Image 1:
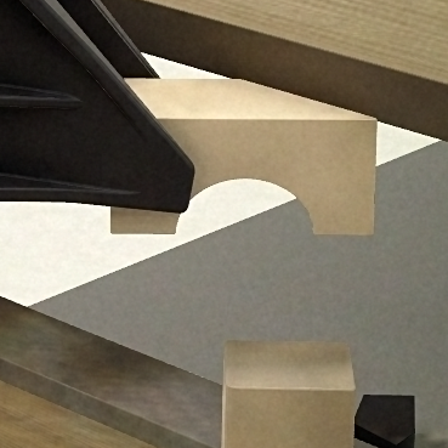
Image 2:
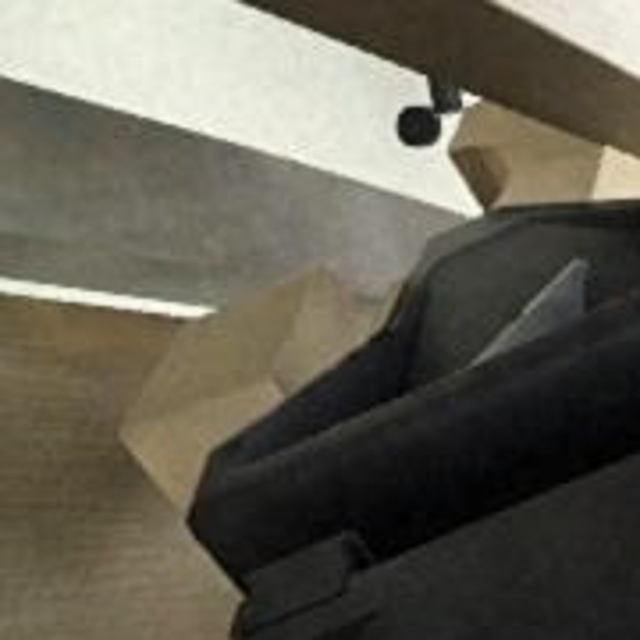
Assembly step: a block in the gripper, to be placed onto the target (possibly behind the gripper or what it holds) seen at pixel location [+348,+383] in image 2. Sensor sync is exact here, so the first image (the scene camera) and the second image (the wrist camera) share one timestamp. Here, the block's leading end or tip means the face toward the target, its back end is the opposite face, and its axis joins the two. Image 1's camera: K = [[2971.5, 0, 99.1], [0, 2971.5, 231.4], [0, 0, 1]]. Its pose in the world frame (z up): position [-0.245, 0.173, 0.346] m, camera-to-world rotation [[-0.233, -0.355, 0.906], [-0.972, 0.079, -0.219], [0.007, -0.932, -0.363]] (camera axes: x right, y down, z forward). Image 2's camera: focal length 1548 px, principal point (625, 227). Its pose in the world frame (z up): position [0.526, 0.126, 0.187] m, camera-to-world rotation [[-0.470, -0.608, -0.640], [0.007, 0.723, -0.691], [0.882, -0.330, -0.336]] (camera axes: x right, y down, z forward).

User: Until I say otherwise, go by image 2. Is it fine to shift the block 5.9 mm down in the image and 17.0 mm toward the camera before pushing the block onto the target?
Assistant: No. That move goes the wrong way. Move the block 5.9 mm down in the image and 17.0 mm away from the camera. Then guide it straight on.
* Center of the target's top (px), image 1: (288, 363)
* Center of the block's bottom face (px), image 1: (240, 212)
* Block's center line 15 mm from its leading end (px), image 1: (241, 153)
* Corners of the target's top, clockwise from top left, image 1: (222, 339), (349, 340), (356, 389), (224, 387)
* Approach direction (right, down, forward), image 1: [-0.01, 0.93, 0.36]
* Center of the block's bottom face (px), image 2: (470, 296)
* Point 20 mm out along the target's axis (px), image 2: (456, 344)
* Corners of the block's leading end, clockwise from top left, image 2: (464, 105), (554, 251), (477, 524), (357, 356)
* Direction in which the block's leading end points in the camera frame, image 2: [-0.88, 0.32, 0.34]
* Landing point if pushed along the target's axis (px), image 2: (278, 368)
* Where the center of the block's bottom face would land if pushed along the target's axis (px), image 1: (237, 340)

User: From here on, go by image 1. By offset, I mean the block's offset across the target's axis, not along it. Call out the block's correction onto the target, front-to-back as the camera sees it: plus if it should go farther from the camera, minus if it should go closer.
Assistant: -13.0 mm

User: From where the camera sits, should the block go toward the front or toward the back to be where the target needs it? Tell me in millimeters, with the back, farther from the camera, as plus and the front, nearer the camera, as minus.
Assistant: -13.0 mm
